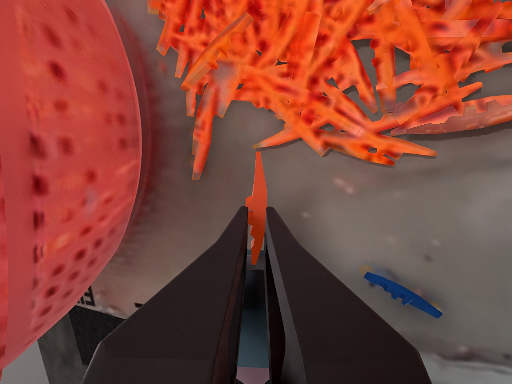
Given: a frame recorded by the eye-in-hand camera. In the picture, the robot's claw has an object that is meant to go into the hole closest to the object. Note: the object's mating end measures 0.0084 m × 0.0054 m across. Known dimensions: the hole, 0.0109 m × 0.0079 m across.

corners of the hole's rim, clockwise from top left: (242, 255), (266, 256), (266, 269), (241, 268)
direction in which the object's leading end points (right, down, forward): [-0.06, 0.91, 0.40]
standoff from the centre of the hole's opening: 0.0031 m
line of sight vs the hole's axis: 44 degrees
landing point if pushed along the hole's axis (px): (253, 265)
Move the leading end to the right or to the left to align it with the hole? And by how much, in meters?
0.0003 m right
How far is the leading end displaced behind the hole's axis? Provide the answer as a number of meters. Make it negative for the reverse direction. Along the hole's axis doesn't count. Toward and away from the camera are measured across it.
-0.0020
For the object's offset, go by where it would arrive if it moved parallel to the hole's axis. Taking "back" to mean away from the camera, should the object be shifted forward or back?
back
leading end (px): (253, 260)
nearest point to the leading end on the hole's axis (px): (254, 257)
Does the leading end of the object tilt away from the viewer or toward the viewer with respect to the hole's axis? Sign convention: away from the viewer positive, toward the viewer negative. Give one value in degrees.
-9
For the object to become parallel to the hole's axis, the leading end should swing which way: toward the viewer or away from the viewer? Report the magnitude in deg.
9 degrees away
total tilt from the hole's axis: 9 degrees
